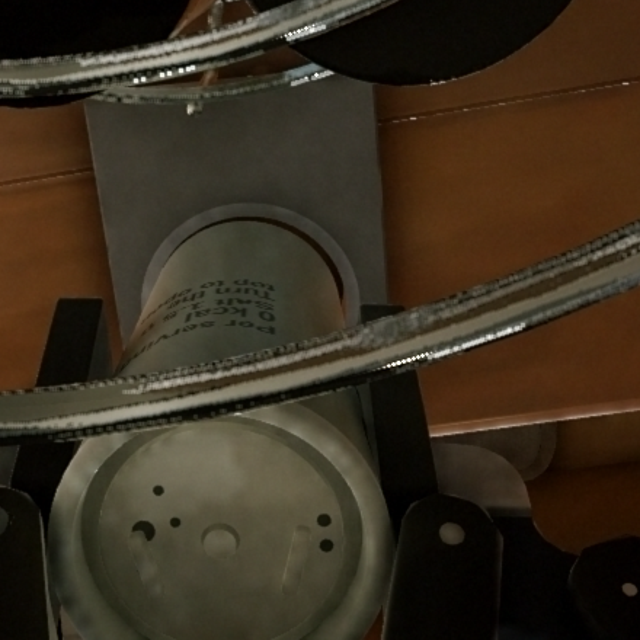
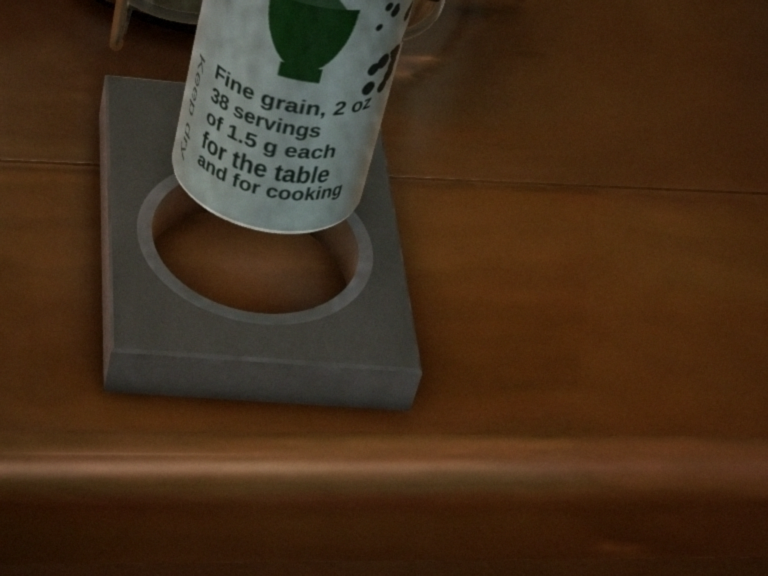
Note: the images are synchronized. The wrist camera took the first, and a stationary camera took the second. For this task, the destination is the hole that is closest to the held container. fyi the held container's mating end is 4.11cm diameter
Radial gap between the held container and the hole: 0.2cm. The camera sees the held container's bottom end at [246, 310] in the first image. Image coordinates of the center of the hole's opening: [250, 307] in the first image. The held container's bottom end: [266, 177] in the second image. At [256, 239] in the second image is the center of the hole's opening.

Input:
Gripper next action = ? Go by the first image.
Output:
Swing the held container's tail end 6 degrees to the far side, pivoting on its leading end. Move the held container 5.0 mm to the far side. Then guide it straight in.
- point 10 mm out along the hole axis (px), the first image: [248, 324]
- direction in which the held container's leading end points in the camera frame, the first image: [0.04, -0.21, 0.98]
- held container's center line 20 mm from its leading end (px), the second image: [285, 99]
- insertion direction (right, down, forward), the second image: [-0.21, 0.71, 0.67]
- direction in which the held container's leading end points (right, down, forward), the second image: [-0.23, 0.77, 0.60]
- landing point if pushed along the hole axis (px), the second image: [255, 223]
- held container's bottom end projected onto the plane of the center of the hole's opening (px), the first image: [248, 287]
